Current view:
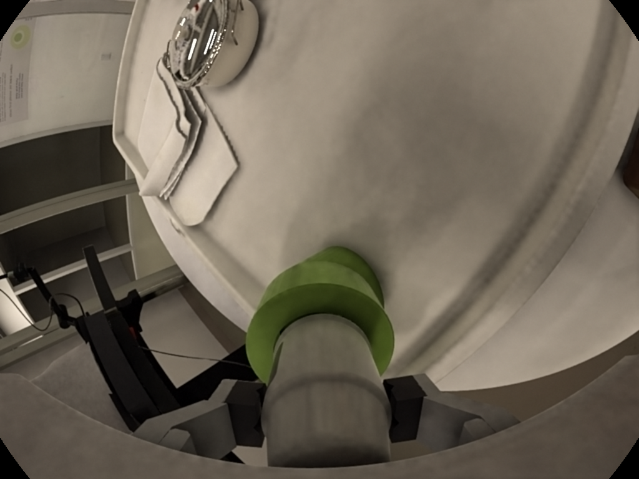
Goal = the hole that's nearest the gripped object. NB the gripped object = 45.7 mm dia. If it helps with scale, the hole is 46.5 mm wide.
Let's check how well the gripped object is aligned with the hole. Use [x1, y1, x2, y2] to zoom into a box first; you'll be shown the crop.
[190, 179, 490, 479]
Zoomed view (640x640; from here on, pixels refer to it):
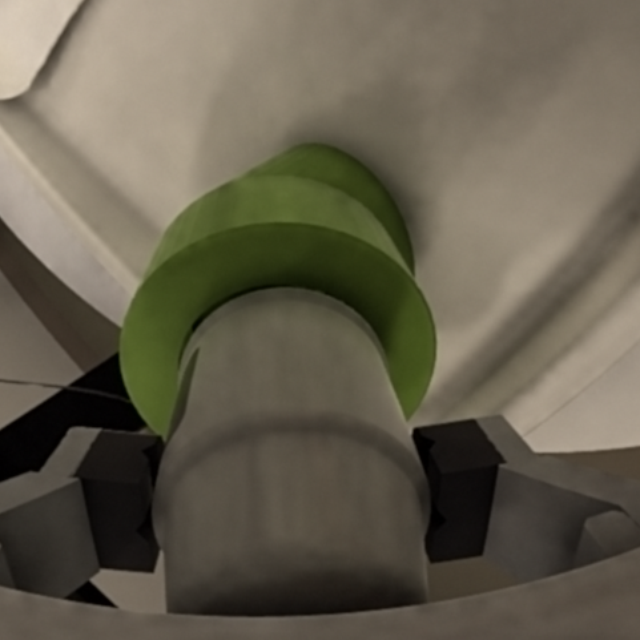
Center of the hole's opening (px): x=279, y=372
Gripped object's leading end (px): x=283, y=385
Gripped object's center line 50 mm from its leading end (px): x=292, y=527
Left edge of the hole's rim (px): x=179, y=374
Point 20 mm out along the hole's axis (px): x=282, y=428
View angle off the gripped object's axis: 25°
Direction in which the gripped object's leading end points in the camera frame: [-0.01, 0.03, 1.00]
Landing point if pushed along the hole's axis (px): x=282, y=367
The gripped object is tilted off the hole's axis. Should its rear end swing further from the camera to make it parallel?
Yes
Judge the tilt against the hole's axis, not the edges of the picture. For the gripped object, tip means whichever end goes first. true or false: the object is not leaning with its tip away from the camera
false
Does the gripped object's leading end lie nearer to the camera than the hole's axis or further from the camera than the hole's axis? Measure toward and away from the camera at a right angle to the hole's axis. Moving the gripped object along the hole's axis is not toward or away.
Nearer
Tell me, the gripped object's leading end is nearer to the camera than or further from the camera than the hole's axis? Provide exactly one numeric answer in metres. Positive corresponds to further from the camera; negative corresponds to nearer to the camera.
-0.0013
